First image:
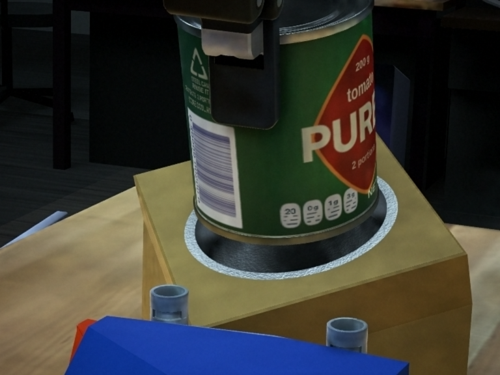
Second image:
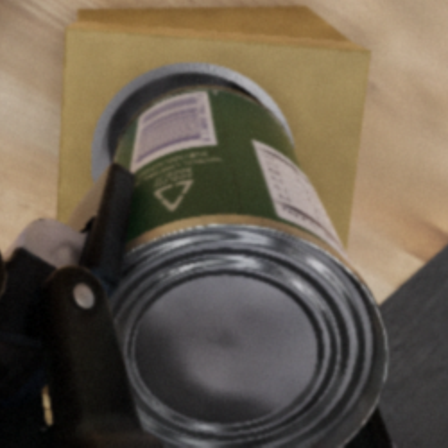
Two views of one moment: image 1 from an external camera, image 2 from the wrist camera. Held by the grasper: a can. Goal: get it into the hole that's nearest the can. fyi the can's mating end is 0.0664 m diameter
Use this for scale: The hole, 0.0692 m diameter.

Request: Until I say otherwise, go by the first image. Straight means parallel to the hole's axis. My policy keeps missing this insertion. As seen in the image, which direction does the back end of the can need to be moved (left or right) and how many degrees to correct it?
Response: Left, 6 degrees

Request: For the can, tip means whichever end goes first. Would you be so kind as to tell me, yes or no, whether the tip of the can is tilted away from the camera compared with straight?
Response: No

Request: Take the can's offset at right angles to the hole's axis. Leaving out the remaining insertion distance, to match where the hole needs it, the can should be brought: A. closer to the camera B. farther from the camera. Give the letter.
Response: A

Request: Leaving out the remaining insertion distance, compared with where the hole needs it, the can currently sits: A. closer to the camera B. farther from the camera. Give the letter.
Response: B

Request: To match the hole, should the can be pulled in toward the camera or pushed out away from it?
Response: Pulled in
